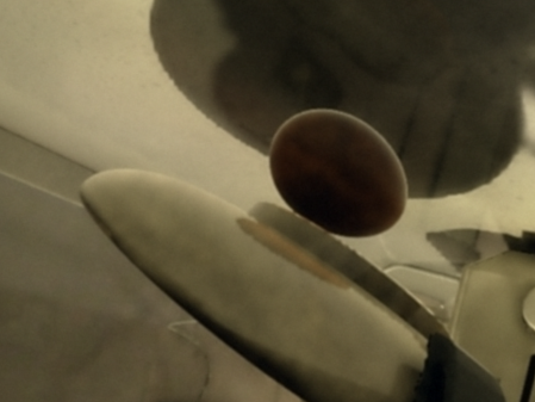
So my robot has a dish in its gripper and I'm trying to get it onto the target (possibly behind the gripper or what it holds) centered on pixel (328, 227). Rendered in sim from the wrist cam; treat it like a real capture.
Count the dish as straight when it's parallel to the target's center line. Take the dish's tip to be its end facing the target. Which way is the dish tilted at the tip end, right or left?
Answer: Right

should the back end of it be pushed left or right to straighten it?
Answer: right
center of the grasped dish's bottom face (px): (355, 277)
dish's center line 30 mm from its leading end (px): (305, 345)
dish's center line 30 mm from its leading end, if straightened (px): (330, 358)
